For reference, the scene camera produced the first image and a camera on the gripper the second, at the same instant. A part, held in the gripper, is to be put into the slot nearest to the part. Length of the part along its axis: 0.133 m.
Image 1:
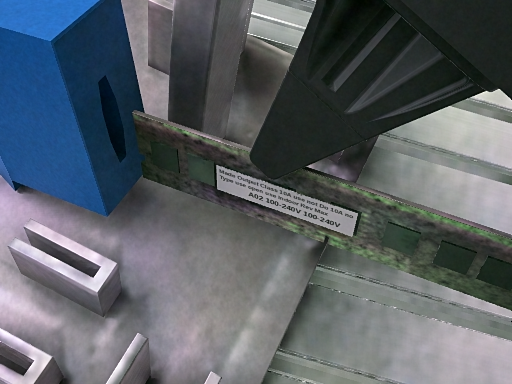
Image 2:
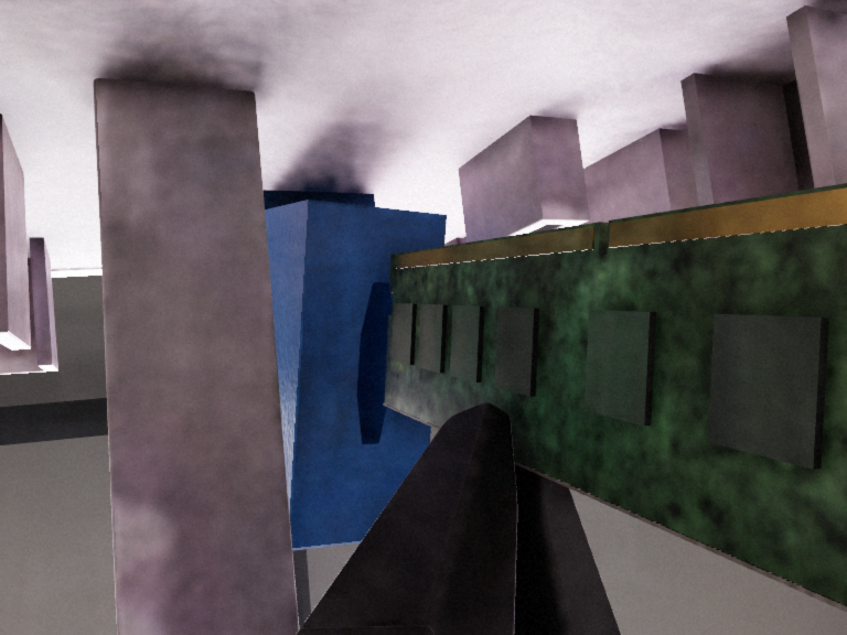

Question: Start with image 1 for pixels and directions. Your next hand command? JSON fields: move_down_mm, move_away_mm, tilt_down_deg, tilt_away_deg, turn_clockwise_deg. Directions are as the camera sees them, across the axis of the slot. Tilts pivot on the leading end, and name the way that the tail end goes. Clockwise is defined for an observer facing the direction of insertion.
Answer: {"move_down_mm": -5.1, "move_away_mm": -6.7, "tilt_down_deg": -1, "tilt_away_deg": -4, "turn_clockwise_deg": 0}
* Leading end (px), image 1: (139, 145)
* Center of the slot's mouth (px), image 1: (113, 121)
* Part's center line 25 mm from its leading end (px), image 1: (203, 167)
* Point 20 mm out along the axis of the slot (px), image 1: (163, 137)
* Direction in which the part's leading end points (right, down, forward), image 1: [-0.92, -0.32, 0.24]
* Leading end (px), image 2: (390, 330)
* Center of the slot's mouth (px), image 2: (375, 363)
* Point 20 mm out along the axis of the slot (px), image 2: (411, 379)
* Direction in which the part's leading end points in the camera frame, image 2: [-0.39, -0.03, 0.92]
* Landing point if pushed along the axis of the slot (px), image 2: (375, 325)
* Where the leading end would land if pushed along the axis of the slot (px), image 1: (119, 138)
